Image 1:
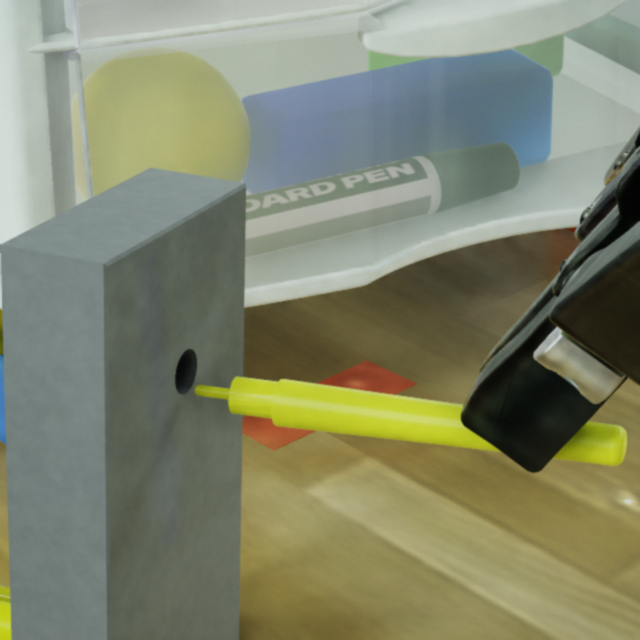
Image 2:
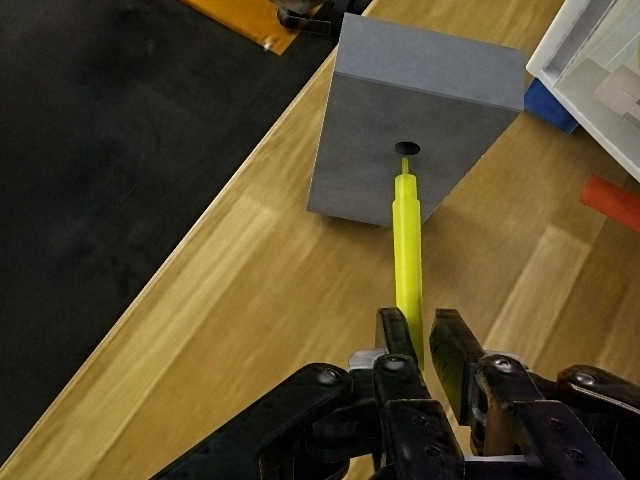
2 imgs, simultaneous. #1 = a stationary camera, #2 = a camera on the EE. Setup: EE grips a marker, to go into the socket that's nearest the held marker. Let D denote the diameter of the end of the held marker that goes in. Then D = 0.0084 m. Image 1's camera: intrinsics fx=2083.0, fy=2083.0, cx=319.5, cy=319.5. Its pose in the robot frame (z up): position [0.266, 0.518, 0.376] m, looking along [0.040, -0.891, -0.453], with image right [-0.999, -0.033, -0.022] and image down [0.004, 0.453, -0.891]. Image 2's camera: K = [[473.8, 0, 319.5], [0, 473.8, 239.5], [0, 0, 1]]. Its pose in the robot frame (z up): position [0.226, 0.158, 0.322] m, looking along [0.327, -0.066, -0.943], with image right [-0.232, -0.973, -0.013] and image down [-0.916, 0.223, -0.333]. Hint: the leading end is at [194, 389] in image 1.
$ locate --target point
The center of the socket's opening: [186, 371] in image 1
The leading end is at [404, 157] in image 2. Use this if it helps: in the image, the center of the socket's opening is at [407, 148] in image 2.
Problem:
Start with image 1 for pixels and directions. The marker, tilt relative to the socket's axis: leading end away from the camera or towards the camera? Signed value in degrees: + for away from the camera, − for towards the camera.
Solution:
-6
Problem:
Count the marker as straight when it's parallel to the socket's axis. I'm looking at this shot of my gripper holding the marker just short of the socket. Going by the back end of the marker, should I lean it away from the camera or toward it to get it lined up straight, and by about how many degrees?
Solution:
Toward the camera, 6°
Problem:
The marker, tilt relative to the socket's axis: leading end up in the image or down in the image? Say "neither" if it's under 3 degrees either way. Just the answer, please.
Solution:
Down
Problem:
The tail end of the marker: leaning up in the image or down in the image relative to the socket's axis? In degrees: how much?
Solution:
Up, 4 degrees
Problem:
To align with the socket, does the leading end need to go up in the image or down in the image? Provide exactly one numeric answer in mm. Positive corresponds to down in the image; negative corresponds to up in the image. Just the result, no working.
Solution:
-4
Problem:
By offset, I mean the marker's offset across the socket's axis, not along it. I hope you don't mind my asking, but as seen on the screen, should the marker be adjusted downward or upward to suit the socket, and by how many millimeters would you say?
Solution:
Upward, 4 mm
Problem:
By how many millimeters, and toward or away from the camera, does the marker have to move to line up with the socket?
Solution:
2 mm toward the camera.
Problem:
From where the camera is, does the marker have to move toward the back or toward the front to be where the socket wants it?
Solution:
front
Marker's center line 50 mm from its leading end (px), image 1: [406, 416]
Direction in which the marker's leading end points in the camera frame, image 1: [-0.96, -0.11, 0.27]
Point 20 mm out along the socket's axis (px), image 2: [401, 192]
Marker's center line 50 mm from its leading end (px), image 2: [408, 274]
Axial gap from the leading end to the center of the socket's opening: 2 mm
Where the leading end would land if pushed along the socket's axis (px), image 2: [405, 153]
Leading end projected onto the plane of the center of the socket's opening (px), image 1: [187, 388]
